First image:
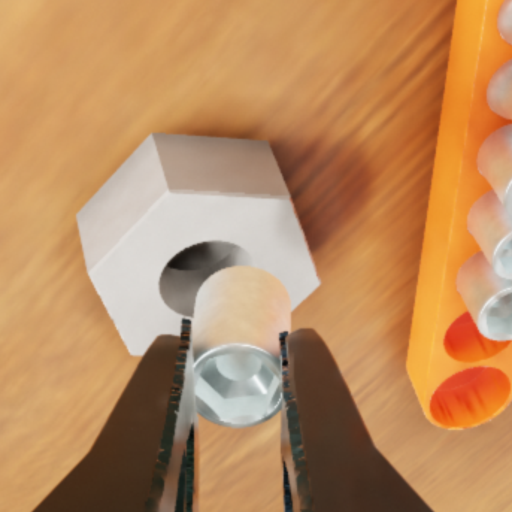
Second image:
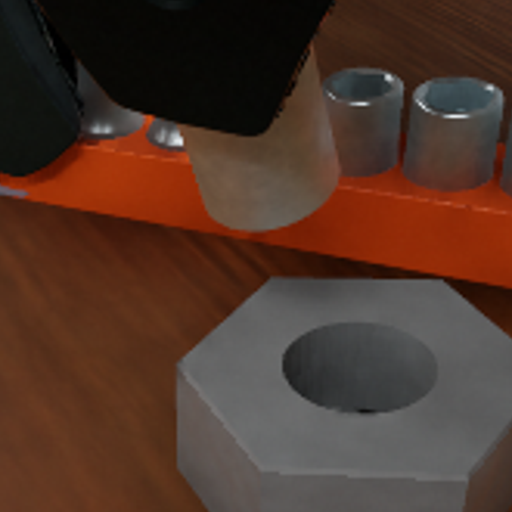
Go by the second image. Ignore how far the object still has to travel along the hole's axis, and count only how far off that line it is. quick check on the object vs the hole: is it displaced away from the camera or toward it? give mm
away from the camera, 4 mm
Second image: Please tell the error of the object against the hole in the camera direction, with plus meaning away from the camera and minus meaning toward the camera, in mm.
+4 mm
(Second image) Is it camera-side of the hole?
No.
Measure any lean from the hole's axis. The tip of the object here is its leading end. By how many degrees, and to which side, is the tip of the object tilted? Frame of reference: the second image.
12° to the right
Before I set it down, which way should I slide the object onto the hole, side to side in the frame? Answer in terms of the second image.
Right
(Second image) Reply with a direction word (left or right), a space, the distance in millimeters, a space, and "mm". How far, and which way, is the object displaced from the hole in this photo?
left 10 mm
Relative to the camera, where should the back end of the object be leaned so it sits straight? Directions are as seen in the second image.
Away from the camera
